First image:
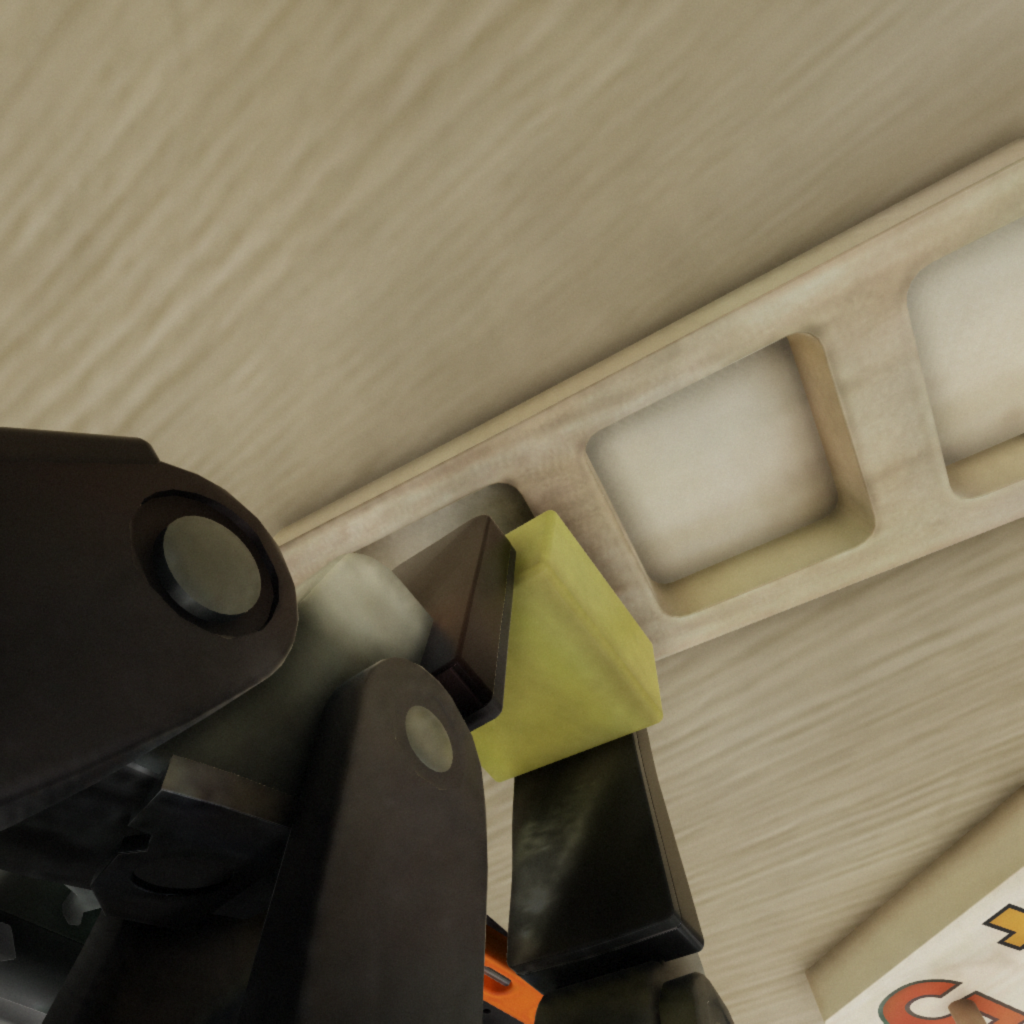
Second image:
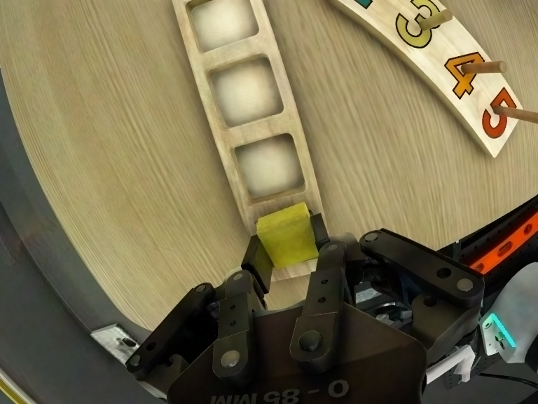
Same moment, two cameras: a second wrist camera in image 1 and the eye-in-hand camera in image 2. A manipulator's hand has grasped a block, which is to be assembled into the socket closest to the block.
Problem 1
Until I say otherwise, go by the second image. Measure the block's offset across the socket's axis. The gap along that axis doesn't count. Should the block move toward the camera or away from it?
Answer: away

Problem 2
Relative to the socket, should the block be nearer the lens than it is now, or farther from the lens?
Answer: Farther

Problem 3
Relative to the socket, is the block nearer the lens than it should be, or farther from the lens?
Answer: Nearer

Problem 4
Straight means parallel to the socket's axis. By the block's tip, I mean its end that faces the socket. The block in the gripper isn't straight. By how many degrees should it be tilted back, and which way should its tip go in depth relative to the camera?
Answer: 6°, tip away from the camera

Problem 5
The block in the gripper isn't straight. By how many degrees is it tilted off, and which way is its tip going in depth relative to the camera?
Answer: 6°, tip toward the camera

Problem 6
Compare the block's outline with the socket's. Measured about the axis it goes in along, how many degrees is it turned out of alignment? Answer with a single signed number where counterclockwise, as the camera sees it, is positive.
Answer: +8 degrees

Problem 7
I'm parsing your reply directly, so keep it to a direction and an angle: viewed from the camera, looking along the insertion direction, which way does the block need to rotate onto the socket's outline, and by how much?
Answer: clockwise 8°

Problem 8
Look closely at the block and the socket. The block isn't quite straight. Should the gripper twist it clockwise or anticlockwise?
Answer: clockwise
